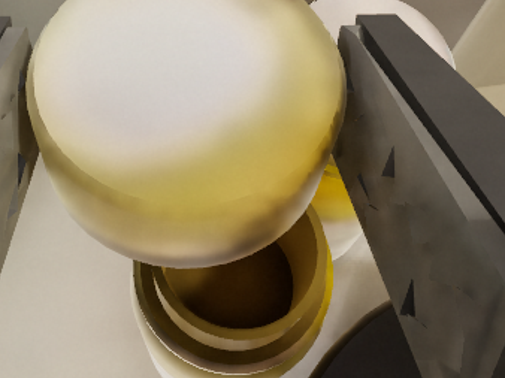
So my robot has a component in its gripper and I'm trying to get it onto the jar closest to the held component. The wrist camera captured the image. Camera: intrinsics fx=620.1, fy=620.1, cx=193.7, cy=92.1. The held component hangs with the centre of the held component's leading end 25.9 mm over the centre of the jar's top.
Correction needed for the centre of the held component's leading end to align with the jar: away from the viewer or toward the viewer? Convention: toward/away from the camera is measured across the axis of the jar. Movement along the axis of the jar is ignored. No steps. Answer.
Toward
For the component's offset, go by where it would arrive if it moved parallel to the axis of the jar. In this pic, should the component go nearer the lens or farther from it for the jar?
Nearer
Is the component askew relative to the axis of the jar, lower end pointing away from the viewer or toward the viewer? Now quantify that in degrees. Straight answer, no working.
Toward, 3.7 degrees
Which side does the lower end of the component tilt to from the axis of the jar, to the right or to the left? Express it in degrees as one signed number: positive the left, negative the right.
0.5
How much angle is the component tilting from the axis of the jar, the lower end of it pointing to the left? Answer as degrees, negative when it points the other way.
0.5
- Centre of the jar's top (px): [238, 245]
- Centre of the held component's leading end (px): [185, 135]
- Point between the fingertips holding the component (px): [184, 84]
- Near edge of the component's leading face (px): [164, 271]
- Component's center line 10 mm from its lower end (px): [187, 87]
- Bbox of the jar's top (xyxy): [150, 163, 327, 339]
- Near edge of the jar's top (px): [229, 340]
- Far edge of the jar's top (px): [246, 163]
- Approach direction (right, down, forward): [-0.01, 0.49, 0.87]
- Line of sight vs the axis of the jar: 16.3 degrees
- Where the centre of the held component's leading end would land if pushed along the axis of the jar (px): [185, 209]
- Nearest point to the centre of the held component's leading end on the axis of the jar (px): [255, 180]
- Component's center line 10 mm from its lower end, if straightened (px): [185, 93]
